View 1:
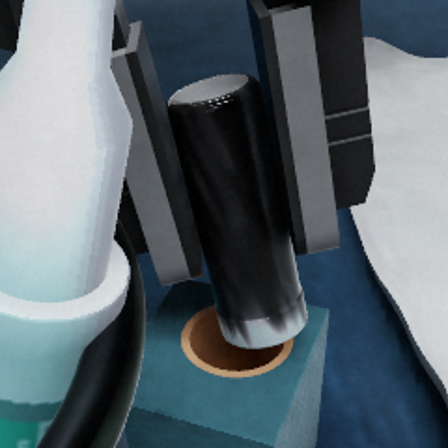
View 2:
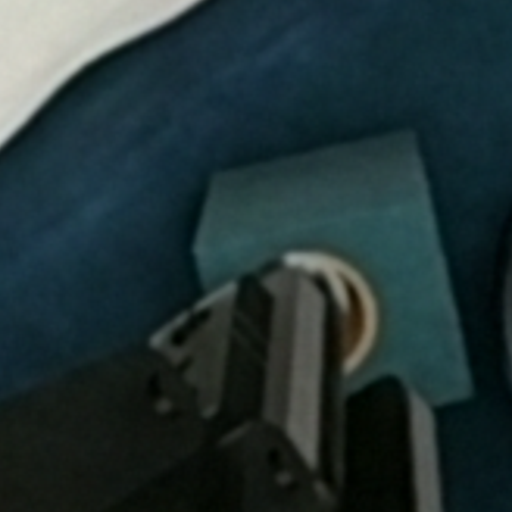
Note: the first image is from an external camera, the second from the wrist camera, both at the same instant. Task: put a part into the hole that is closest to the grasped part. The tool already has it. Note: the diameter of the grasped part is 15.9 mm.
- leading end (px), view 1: [264, 323]
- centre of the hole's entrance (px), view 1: [236, 337]
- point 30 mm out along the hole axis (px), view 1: [235, 203]
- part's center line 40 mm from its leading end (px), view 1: [216, 115]
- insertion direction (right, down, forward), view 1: [0.08, 0.75, 0.66]
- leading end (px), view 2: [294, 299]
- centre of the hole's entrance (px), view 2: [305, 319]
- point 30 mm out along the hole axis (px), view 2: [302, 404]
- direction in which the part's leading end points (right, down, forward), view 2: [0.03, -0.44, 0.90]
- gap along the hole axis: 4.7 mm
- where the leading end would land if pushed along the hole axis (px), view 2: [294, 288]
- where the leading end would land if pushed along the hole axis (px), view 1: [263, 342]
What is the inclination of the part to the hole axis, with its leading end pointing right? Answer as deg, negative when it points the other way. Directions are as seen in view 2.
0
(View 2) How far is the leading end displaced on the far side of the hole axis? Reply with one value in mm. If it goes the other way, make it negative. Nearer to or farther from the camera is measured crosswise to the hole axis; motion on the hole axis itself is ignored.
-5.0
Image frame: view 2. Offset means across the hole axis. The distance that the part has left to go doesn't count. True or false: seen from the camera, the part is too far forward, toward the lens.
True
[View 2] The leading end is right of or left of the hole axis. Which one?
left
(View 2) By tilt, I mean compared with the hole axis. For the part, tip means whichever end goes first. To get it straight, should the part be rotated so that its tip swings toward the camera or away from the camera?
Away from the camera
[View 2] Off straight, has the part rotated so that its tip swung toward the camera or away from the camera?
Toward the camera
